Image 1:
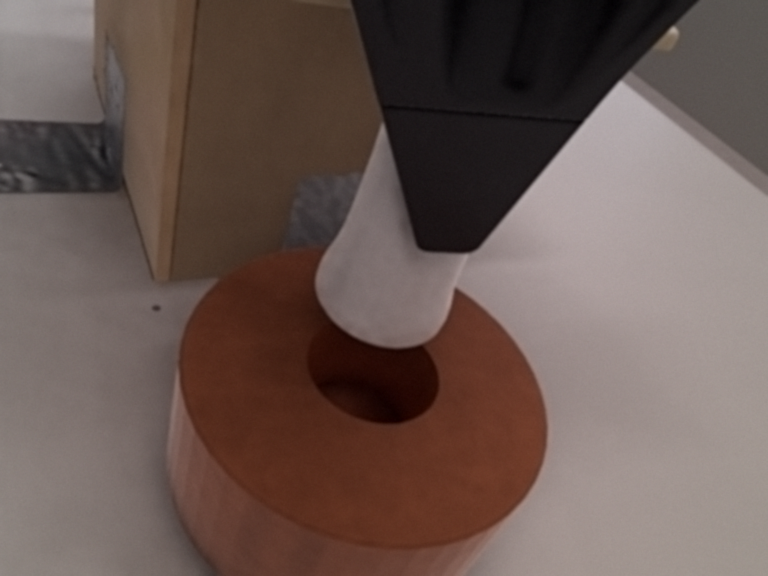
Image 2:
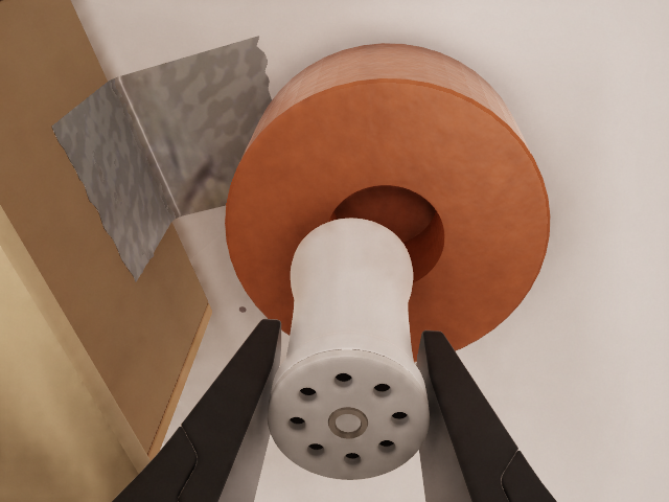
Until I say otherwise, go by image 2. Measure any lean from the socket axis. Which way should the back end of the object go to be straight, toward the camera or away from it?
Away from the camera, by 2°.

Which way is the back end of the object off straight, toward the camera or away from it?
Toward the camera, by 2°.

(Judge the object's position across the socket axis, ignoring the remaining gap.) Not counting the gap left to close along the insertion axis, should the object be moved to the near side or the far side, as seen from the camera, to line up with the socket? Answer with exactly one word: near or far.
near

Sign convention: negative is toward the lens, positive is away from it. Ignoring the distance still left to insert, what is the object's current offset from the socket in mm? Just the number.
1.6

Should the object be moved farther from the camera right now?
No

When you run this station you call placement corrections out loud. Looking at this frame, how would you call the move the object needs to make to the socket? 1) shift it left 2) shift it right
2

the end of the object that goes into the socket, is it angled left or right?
left

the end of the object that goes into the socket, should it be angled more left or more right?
right
